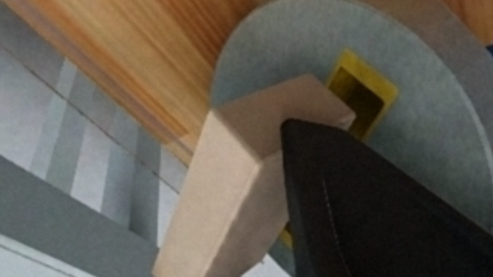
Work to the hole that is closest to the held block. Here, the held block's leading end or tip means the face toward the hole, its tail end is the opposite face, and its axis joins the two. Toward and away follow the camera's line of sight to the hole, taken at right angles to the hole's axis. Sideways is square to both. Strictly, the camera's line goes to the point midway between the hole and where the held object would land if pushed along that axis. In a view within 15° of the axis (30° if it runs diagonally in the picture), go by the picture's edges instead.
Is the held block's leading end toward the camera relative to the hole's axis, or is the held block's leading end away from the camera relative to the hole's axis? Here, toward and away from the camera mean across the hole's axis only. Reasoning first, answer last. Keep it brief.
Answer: Leading end at (284, 179), hole at (314, 163)
Gap along the axis ≈ 17.3 mm
Pushed straight in, it lands at (325, 154)
Its miss has a component of 13.8 px toward the camera
Scale that way ≈ 2.55 px/mm
Offset = 13.8 / 2.55 = 5.4 mm
Answer: toward
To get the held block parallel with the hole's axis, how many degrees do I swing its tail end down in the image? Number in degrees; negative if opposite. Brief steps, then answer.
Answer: Leading end at (284, 179)
20 mm back along its center line: (222, 215)
If it were straight, that would be at (222, 215)
The difference has a component of 0.4 px down in the image
At about 4.74 px/mm, that's 0.4 / 4.74 = 0.1 mm
Its tail end leans asin(0.1 / 20) = 0° that way
Answer: 0
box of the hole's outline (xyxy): [264, 65, 386, 239]
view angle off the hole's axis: 45°
